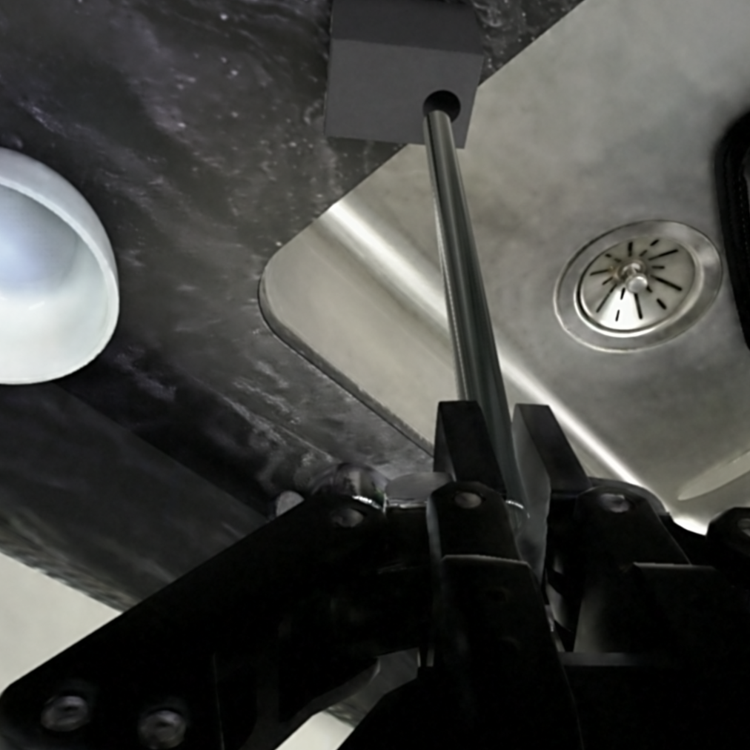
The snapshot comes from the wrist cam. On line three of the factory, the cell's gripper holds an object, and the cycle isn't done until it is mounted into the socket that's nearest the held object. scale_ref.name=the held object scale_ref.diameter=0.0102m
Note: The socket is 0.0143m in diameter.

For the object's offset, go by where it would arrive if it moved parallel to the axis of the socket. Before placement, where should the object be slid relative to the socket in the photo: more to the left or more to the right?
It should be slid more to the right.

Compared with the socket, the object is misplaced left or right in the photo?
Left

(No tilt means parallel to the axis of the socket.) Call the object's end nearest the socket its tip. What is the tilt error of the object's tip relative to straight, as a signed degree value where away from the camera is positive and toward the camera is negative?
+8°

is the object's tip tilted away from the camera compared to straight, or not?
yes

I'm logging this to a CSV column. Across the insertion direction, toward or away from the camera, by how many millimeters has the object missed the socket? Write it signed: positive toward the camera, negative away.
-2.7
